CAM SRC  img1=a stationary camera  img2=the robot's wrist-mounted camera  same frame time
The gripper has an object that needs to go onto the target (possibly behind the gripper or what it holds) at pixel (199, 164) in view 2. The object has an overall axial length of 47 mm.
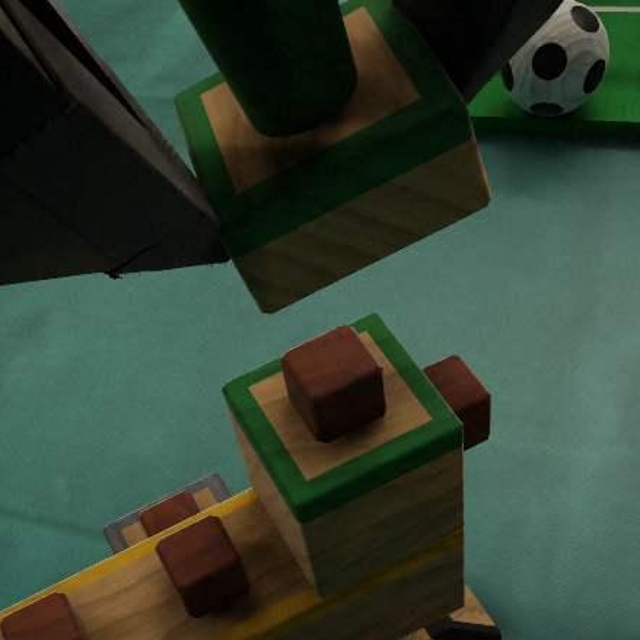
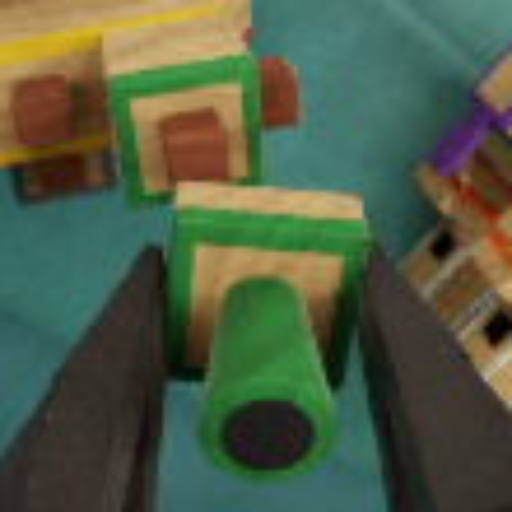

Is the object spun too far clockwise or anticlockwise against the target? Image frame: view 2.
clockwise
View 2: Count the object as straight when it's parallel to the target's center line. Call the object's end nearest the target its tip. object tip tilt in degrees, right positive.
9
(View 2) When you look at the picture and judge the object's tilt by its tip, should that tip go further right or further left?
The tip should go further left.
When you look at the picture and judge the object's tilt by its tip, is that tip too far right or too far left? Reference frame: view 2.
The tip is too far right.
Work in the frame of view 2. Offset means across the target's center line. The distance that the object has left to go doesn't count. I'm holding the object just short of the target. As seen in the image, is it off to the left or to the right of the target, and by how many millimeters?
To the right, 3.8 mm
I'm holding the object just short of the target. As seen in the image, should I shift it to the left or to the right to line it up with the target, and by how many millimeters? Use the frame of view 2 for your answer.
To the left, 3.8 mm
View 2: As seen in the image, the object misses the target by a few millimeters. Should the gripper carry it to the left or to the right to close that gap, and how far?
To the left, 3.8 mm
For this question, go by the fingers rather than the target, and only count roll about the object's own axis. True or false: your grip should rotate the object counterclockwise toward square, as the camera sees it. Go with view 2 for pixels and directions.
True
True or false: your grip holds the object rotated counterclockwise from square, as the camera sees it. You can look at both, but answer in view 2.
False
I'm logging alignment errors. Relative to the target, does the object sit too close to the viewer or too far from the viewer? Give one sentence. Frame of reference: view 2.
It sits too far from the viewer.
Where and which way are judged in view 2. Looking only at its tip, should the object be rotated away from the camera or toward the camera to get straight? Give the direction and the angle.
Toward the camera, 10°
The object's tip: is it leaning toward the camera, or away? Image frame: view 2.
away
